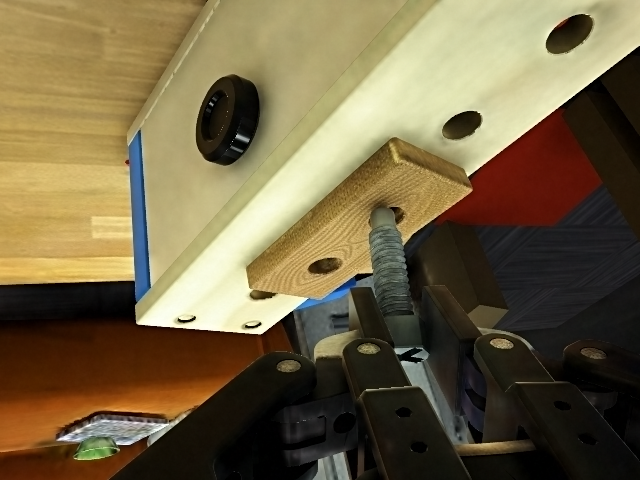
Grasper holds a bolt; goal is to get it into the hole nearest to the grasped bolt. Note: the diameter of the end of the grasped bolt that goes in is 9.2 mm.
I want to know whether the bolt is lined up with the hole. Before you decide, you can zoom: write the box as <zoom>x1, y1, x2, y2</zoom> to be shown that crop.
<zoom>330, 150, 470, 290</zoom>
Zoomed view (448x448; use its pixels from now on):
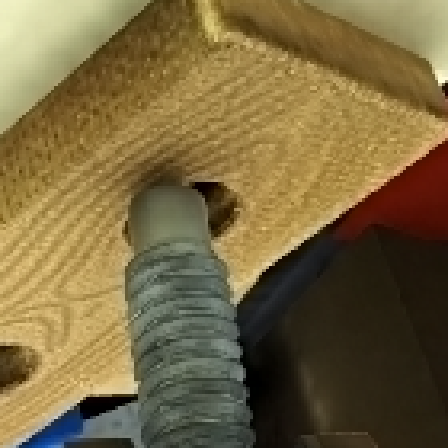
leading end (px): [165, 203]
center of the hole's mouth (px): [182, 218]
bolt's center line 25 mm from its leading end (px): [193, 405]
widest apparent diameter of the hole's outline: 115 px
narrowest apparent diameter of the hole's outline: 58 px
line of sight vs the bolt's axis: 56°
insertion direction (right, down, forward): [-0.21, -0.84, 0.50]
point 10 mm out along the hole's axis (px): [207, 292]
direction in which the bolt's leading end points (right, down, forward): [-0.05, -0.85, 0.53]
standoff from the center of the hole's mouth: 2.9 mm
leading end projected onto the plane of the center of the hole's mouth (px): [158, 181]
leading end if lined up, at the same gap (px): [189, 239]
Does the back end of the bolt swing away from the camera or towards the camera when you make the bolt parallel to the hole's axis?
away
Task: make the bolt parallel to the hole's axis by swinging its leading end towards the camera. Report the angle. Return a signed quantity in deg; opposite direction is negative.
+4
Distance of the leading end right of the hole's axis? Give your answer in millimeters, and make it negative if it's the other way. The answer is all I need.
-1.2
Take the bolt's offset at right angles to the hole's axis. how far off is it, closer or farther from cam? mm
closer, 9.3 mm
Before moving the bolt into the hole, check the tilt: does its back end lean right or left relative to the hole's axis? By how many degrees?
left, 9°
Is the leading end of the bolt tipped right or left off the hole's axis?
right
